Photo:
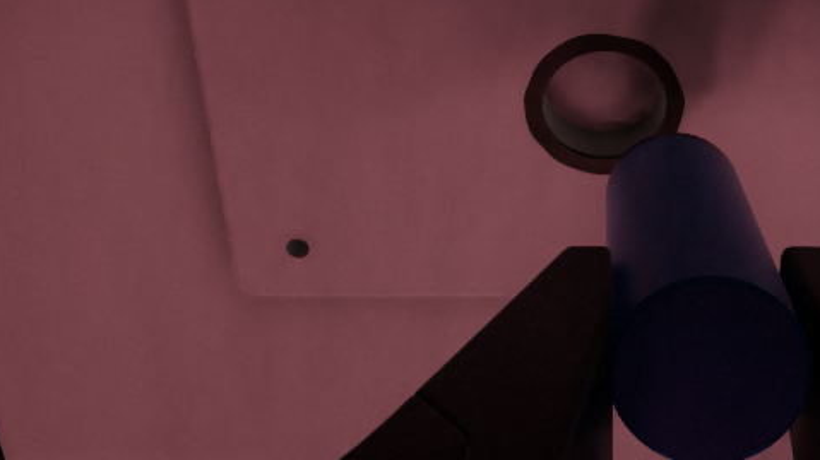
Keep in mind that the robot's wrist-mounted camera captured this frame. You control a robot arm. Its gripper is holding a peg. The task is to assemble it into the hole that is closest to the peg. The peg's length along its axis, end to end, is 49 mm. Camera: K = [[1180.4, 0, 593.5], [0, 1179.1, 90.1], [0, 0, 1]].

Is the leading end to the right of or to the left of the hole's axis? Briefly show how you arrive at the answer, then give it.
Leading end at (673, 196), hole at (604, 106)
Gap along the axis ≈ 24.1 mm
Pushed straight in, it lands at (660, 98)
Its miss has a component of 56.8 px right
Scale that way ≈ 7.3 px/mm
Offset = 56.8 / 7.3 = 7.8 mm
=> right

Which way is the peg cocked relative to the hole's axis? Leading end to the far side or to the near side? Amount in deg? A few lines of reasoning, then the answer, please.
If it were straight, the peg would be seen about 34° from end-on
It's seen about 16° from end-on
Its tail end leans 34 - 16 = 18° to the near side, so its leading end points to the far side
=> far side, 18°

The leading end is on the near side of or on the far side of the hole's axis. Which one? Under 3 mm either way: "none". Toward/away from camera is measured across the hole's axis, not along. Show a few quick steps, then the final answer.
Leading end at (673, 196), hole at (604, 106)
Gap along the axis ≈ 24.1 mm
Pushed straight in, it lands at (660, 98)
Its miss has a component of 3.9 px to the near side
Scale that way ≈ 6.35 px/mm
Offset = 3.9 / 6.35 = 0.6 mm
=> none
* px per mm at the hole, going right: 7.3
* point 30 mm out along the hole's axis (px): (609, 234)
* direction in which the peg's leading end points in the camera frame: [0.01, -0.19, 0.98]
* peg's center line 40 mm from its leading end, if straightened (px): (703, 446)
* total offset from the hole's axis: 7.8 mm
